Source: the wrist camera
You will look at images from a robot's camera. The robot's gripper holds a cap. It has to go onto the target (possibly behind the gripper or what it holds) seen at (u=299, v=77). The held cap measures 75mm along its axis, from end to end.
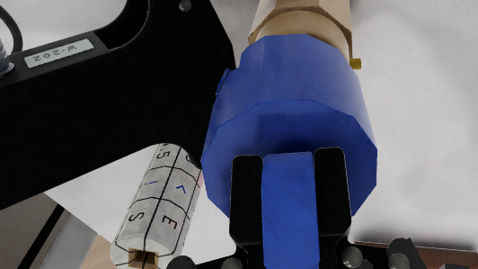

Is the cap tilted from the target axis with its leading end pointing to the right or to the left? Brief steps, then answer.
Leading end at (289, 97)
50 mm back along its center line: (291, 197)
If it were straight, that would be at (277, 202)
The difference has a component of 14.0 px to the right
At about 3.82 px/mm, that's 14.0 / 3.82 = 3.7 mm
Its rear end leans asin(3.7 / 50) = 4° that way, so its leading end points to the left
Final answer: Left

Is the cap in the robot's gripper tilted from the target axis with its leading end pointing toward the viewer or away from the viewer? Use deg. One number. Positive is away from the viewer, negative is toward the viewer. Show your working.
If it were straight, the cap would be seen about 34° from end-on
It's seen about 31° from end-on
Its rear end leans 34 - 31 = 3° toward the viewer, so its leading end points away from the viewer
Final answer: 3

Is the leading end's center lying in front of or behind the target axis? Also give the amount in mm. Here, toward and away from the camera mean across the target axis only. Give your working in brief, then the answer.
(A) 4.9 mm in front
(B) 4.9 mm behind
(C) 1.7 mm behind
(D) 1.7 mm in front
Leading end at (289, 97), target at (299, 77)
Gap along the axis ≈ 16.6 mm
Pushed straight on, it lands at (292, 72)
Its miss has a component of 3.9 px toward the viewer
Scale that way ≈ 2.26 px/mm
Offset = 3.9 / 2.26 = 1.7 mm
Final answer: D
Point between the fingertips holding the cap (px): (289, 161)
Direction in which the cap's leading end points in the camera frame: [-0.07, -0.48, 0.87]
